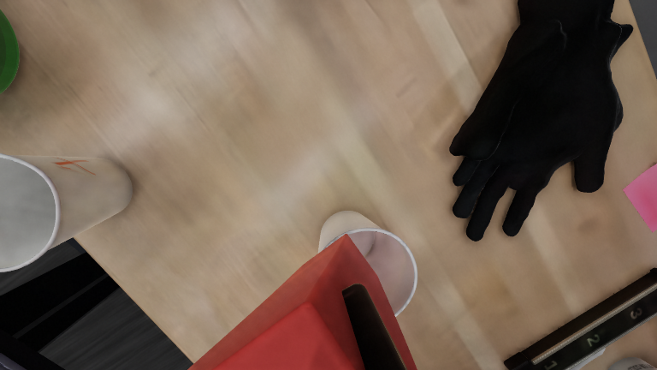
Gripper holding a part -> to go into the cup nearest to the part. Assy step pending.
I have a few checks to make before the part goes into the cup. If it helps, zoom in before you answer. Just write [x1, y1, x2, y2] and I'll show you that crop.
[220, 80, 510, 370]
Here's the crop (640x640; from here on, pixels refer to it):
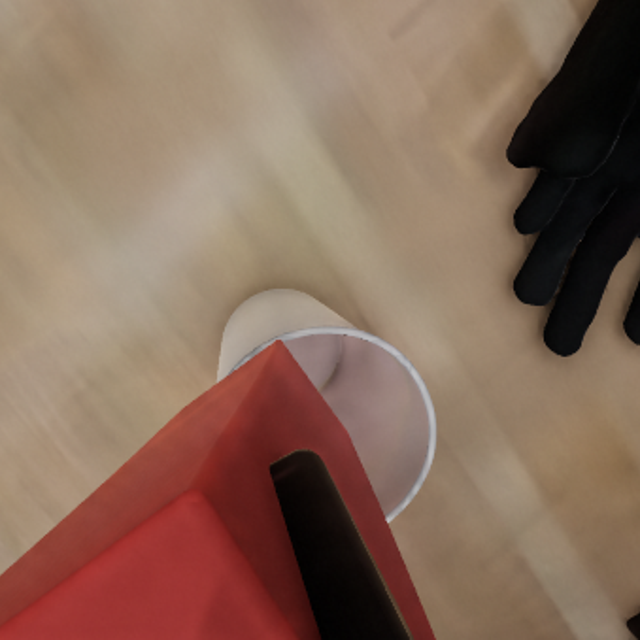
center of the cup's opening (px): [322, 442]
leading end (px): [265, 420]
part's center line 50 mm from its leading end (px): [253, 465]
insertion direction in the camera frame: [-0.09, -0.17, 0.98]
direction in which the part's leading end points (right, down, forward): [0.10, 0.13, 0.99]
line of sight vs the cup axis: 32°
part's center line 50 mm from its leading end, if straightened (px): [295, 531]
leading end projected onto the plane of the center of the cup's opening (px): [261, 406]
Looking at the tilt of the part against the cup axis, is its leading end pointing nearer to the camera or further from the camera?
further
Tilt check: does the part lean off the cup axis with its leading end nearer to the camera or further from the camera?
further
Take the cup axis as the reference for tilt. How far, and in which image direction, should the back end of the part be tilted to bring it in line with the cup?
4° to the right
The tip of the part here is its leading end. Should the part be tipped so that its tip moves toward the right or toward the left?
Its tip should move toward the left.
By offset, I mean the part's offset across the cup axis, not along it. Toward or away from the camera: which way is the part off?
Toward the camera
